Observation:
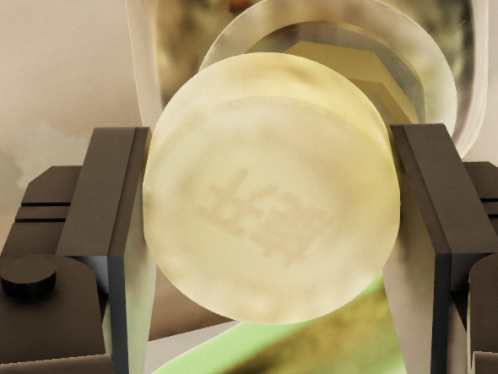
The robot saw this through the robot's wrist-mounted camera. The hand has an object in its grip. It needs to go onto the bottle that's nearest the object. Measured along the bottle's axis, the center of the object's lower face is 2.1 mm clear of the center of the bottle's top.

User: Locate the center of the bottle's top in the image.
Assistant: (326, 161)
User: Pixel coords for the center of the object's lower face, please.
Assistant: (269, 163)
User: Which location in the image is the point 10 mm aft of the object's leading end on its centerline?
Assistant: (273, 196)
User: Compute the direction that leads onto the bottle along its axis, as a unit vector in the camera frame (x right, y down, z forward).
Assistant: [0.01, -0.37, 0.93]
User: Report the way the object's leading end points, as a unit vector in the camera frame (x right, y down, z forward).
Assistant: [-0.01, -0.31, 0.95]
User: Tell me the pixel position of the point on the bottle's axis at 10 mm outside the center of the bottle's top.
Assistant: (332, 199)
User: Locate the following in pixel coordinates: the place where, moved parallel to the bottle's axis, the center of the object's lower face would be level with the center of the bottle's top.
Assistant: (268, 155)
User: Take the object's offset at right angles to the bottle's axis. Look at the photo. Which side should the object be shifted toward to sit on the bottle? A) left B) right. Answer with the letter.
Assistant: B
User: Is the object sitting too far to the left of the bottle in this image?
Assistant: Yes
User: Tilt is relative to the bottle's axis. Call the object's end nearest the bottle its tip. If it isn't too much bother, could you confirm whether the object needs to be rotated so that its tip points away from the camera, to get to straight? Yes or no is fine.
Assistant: No
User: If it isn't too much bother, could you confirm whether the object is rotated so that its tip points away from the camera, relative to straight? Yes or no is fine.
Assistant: Yes
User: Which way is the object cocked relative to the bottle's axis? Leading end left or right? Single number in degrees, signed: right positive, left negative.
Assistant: -2.0
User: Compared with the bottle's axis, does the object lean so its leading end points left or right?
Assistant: left
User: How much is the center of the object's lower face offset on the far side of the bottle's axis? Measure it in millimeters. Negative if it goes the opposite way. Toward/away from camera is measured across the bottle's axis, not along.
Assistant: -2
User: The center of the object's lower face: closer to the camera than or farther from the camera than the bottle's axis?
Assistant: closer
